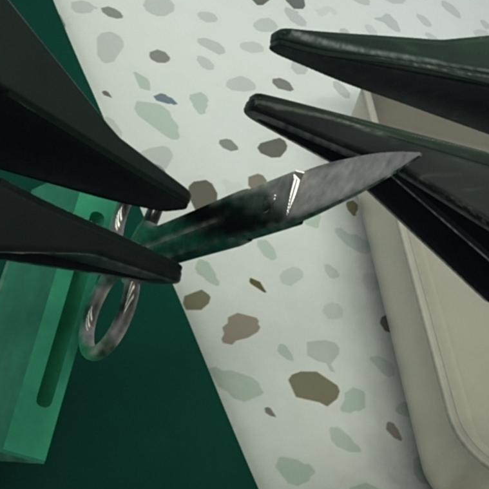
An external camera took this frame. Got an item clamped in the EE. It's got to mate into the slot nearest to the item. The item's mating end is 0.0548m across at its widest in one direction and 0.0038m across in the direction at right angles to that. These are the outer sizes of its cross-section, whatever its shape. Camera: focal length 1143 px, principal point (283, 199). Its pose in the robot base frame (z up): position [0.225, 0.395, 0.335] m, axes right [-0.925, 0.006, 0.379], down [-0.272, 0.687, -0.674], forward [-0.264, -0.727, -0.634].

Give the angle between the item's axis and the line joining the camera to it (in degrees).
24 deg
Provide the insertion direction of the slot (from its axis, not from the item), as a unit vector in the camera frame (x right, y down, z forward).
[-0.56, 0.16, 0.82]
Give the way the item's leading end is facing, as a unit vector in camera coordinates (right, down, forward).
[-0.52, 0.19, 0.83]
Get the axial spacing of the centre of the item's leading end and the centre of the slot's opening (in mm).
5.3 mm
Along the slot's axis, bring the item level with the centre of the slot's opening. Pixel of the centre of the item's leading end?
(93, 269)
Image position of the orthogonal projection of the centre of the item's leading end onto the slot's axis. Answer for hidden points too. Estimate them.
(79, 305)
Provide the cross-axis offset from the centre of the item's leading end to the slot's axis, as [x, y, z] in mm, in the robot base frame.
[3.6, 10.6, -5.1]
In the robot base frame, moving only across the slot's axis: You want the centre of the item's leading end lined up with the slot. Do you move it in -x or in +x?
+x
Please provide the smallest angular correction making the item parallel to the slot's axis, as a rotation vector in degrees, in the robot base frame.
[-1, -2, 1]
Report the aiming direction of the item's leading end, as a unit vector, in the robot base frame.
[0.21, -0.48, -0.85]
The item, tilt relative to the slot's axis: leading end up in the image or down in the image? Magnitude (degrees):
Down, 2 deg
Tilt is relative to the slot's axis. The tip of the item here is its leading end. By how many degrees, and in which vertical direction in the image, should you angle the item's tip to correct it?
2° up
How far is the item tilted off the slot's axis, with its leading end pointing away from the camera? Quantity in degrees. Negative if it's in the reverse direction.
2
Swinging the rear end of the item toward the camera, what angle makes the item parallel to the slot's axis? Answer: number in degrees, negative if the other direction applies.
-2
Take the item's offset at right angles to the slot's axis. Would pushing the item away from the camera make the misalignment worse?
Yes
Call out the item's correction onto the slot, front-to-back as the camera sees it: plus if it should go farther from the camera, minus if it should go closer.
-8.9 mm
